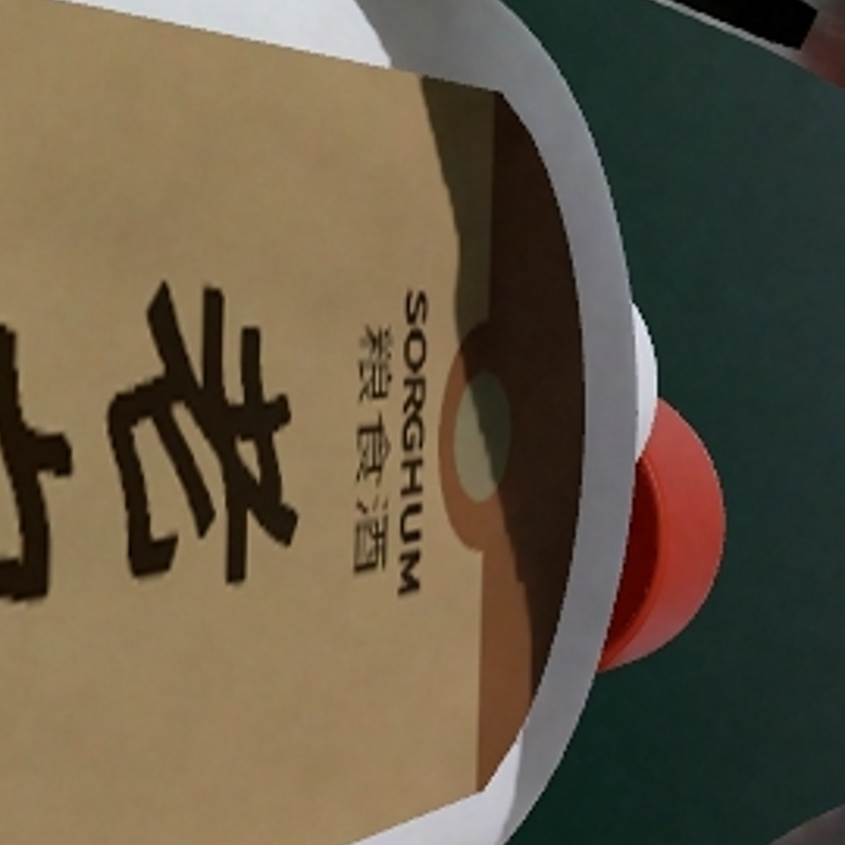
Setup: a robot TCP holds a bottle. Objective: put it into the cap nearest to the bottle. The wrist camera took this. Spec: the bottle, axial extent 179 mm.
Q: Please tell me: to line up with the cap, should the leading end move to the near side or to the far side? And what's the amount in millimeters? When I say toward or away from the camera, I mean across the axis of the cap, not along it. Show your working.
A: Leading end at [530, 383], cap at [517, 531]
Gap along the axis ≈ 10.4 mm
Pushed straight in, it lands at [577, 382]
Its miss has a component of 72.9 px to the near side
Scale that way ≈ 10.07 px/mm
Offset = 72.9 / 10.07 = 7.2 mm
Final answer: 7.2 mm to the far side
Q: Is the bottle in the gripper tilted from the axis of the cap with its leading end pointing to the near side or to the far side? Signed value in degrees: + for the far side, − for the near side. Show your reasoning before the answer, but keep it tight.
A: Leading end at [530, 383]
50 mm back along its center line: [248, 406]
If it were straight, that would be at [224, 388]
The difference has a component of 22.4 px to the near side
At about 13.12 px/mm, that's 22.4 / 13.12 = 1.7 mm
Its back end leans asin(1.7 / 50) = 2° that way, so its leading end points to the far side
Final answer: 2
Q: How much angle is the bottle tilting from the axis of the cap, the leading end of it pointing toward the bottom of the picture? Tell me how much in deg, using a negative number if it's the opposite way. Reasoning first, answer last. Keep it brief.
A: Leading end at [530, 383]
50 mm back along its center line: [248, 406]
If it were straight, that would be at [224, 388]
The difference has a component of 20.6 px toward the bottom of the picture
At about 15.12 px/mm, that's 20.6 / 15.12 = 1.4 mm
Its back end leans asin(1.4 / 50) = 2° that way, so its leading end points toward the top of the picture
Final answer: -2
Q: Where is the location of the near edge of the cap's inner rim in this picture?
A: [654, 520]
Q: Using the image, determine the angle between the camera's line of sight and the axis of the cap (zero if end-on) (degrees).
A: 25
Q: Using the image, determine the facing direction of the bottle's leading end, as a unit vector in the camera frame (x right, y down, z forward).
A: [0.34, 0.00, 0.94]
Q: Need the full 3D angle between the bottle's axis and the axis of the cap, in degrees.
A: 3
